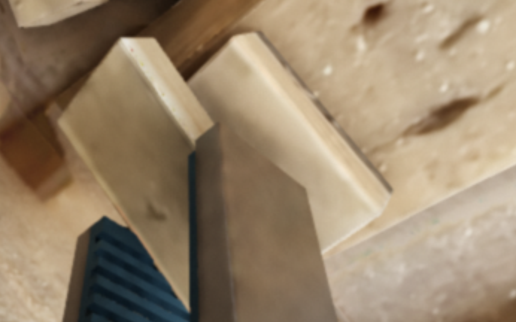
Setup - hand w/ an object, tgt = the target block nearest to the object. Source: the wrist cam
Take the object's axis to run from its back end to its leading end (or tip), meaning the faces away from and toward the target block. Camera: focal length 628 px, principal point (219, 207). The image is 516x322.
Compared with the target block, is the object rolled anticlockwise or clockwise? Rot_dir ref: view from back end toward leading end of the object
Clockwise
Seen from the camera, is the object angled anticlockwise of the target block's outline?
No
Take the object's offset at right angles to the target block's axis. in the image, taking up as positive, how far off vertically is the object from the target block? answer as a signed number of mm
-5 mm
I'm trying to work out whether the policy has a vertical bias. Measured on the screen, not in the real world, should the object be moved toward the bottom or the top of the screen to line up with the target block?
Top
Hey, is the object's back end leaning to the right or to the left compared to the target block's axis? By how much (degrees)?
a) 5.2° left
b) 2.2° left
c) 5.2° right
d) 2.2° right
b
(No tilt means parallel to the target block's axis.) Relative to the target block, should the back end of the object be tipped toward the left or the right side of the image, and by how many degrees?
Toward the right side, 2.2 degrees
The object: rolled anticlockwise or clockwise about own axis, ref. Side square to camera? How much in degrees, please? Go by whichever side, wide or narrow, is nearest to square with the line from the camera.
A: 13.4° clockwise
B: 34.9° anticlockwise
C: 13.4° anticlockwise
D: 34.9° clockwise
C
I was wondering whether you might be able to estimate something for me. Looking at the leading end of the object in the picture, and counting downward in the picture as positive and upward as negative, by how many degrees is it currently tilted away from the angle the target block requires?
+4.5°
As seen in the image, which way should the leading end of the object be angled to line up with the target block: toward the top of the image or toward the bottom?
top
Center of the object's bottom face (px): (191, 178)
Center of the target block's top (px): (262, 161)
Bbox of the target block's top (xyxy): [151, 30, 385, 279]
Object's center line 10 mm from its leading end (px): (167, 188)
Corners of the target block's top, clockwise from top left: (232, 30), (385, 213), (289, 279), (151, 113)
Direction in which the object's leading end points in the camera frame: [0.43, -0.24, 0.87]
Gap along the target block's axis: 3 mm
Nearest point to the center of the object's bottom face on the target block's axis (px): (258, 164)
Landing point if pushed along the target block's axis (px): (197, 175)
